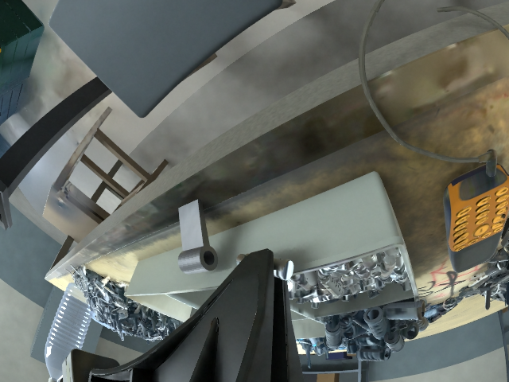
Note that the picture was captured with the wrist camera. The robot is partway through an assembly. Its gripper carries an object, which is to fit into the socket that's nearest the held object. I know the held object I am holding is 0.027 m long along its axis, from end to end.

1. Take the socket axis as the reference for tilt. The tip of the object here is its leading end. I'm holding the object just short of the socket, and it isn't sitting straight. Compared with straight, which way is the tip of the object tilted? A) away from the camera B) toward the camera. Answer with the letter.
A
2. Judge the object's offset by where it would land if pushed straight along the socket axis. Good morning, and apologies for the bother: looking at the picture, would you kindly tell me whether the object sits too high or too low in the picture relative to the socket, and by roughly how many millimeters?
Too low, by 4.3 mm
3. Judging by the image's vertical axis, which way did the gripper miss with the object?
Down
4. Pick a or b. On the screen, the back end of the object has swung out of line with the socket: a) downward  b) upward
a
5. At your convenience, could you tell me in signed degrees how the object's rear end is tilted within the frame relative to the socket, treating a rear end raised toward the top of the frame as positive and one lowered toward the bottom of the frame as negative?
-18.3°
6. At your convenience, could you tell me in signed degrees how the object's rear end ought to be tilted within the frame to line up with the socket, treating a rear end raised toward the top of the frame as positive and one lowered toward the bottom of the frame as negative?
+18.3°
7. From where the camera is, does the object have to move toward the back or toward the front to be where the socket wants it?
back
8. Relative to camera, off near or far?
Near
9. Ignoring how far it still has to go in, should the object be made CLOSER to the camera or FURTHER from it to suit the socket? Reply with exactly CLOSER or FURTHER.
FURTHER
